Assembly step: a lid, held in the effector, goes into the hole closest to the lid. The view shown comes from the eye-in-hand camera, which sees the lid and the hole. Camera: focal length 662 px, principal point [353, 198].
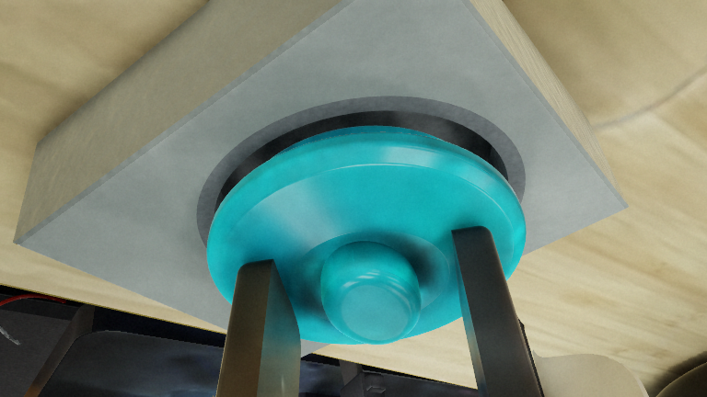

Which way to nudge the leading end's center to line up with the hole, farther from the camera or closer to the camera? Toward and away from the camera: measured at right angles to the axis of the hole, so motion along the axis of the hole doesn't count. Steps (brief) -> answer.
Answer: Leading end at [362, 218], hole at [362, 216]
Gap along the axis ≈ 3.3 mm
Pushed straight in, it lands at [360, 204]
Its miss has a component of 11.6 px closer to the camera
Scale that way ≈ 3.05 px/mm
Offset = 11.6 / 3.05 = 3.8 mm
Answer: Farther
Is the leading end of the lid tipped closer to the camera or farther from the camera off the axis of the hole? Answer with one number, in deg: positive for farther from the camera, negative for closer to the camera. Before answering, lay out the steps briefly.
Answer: Leading end at [362, 218]
20 mm back along its center line: [371, 306]
If it were straight, that would be at [376, 311]
The difference has a component of 5.3 px closer to the camera
At about 2.79 px/mm, that's 5.3 / 2.79 = 1.9 mm
Its back end leans asin(1.9 / 20) = 5° that way, so its leading end points farther from the camera
Answer: 5
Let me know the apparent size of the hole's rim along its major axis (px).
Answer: 296
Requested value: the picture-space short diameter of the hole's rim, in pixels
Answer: 175
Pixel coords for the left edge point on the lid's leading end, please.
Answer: [237, 234]
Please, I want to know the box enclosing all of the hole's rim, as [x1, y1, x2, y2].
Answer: [214, 110, 508, 290]
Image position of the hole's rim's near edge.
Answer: [346, 112]
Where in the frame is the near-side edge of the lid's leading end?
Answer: [348, 122]
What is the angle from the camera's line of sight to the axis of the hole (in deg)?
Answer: 54
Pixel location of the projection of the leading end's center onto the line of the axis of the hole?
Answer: [365, 229]
